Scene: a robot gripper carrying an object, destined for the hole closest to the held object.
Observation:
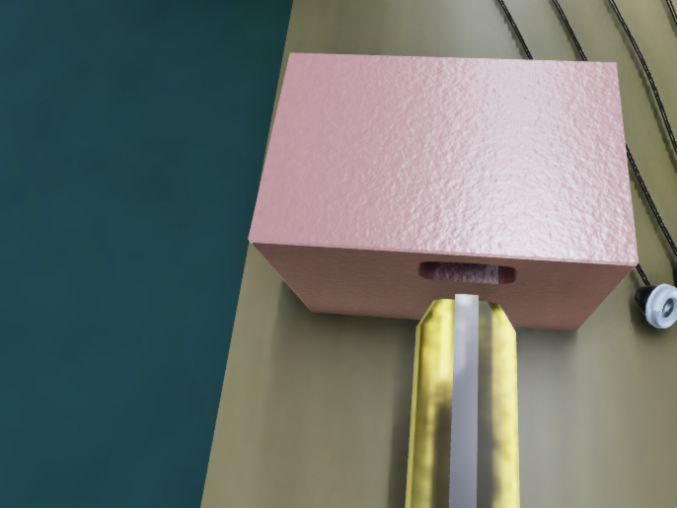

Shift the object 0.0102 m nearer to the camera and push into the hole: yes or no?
No. That move goes the wrong way. Shift the object 0.0102 m further from the camera. Then push it straight in.

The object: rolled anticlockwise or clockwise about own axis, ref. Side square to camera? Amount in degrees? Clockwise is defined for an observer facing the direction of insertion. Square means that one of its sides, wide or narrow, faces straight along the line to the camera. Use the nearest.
clockwise, 2°
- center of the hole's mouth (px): (467, 272)
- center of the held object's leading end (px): (466, 302)
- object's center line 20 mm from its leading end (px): (463, 414)
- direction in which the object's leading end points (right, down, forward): [0.07, -0.86, 0.51]
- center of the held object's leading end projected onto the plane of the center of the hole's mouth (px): (467, 258)
